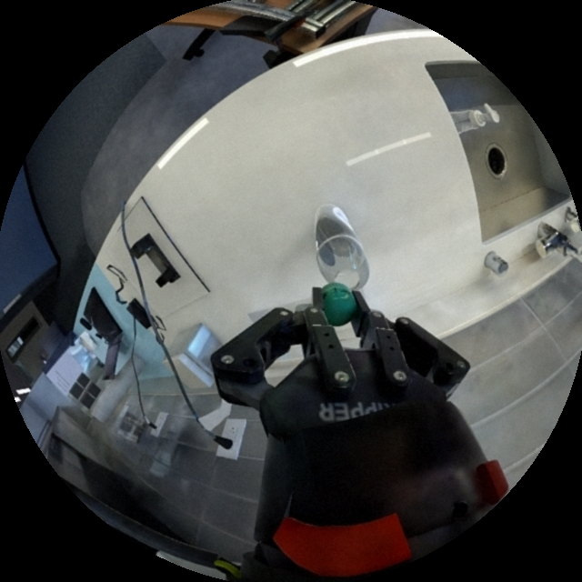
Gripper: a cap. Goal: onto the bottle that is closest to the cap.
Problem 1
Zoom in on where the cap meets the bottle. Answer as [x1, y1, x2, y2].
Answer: [290, 250, 390, 350]
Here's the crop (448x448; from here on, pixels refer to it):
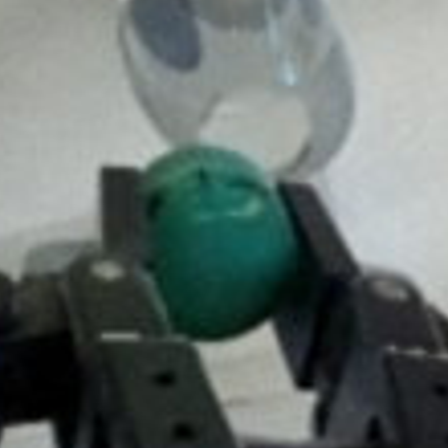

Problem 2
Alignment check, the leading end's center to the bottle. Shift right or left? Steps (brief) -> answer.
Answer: Leading end at [199, 219], bottle at [253, 129]
Gap along the axis ≈ 29.1 mm
Pushed straight on, it lands at [191, 138]
Its miss has a component of 62.9 px left
Scale that way ≈ 4.72 px/mm
Offset = 62.9 / 4.72 = 13.3 mm
So: Right

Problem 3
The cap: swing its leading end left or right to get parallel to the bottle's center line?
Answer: Right

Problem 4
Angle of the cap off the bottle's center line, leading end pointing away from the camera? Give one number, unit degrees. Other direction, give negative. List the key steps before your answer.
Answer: Leading end at [199, 219]
20 mm back along its center line: [215, 268]
If it were straight, that would be at [204, 290]
The difference has a component of 17.8 px toward the camera
At about 4.61 px/mm, that's 17.8 / 4.61 = 3.9 mm
Its back end leans asin(3.9 / 20) = 11° that way, so its leading end points away from the camera
So: 11
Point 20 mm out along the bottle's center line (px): [264, 182]
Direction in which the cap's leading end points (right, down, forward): [0.06, -0.37, 0.93]
